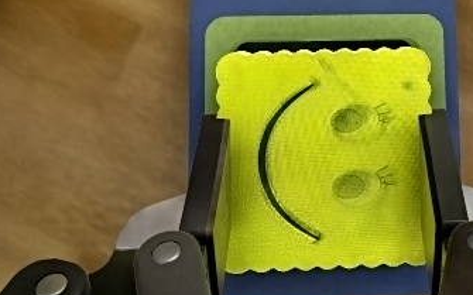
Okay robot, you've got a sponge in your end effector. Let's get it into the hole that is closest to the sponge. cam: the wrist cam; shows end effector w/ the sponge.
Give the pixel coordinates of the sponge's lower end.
[326, 145]

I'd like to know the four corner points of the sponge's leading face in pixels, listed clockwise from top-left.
[226, 50], [420, 44], [426, 240], [229, 249]

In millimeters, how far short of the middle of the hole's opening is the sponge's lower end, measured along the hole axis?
Can't tell exactly from nearly end-on: about 0 to 11 mm. A side view would settle it.

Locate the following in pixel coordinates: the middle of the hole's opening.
[327, 136]

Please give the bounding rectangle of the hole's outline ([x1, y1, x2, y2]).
[228, 37, 426, 241]

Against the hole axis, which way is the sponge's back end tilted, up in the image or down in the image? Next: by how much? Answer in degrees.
down, 3.8°

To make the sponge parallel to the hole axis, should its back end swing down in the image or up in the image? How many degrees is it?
up, 3.8°

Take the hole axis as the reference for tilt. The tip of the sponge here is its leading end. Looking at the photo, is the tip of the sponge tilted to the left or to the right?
To the right.

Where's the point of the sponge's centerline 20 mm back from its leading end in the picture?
[325, 158]

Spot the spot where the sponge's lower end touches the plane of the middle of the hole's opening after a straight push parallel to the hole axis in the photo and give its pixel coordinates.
[325, 144]
